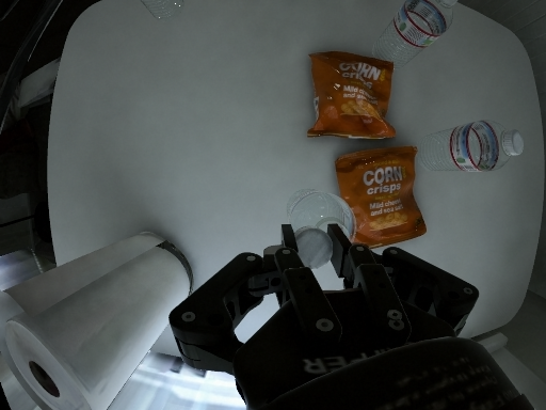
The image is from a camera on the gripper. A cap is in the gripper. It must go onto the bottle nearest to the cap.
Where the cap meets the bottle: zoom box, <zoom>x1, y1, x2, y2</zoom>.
<zoom>230, 160, 370, 300</zoom>
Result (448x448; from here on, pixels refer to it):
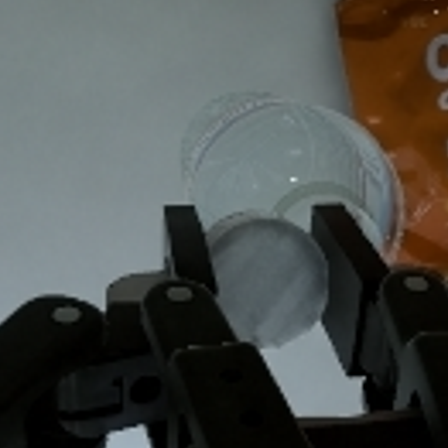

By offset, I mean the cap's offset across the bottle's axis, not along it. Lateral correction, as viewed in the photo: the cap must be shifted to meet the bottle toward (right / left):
Right

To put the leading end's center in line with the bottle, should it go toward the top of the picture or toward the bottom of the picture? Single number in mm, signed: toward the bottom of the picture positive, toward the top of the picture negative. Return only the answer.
-1

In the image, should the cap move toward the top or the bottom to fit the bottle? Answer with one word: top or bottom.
top

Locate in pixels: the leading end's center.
x=252, y=274

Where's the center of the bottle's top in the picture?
x=321, y=240

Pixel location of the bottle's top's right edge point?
x=377, y=239

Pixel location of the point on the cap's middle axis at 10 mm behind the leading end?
x=261, y=282

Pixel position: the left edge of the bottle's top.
x=263, y=241

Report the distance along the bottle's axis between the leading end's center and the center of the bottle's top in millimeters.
Hard to tell at this size: about 7 to 29 mm. A closer look would settle it.

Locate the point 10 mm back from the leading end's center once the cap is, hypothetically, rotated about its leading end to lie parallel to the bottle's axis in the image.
x=258, y=287

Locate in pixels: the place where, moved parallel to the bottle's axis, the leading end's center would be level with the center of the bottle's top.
x=240, y=246
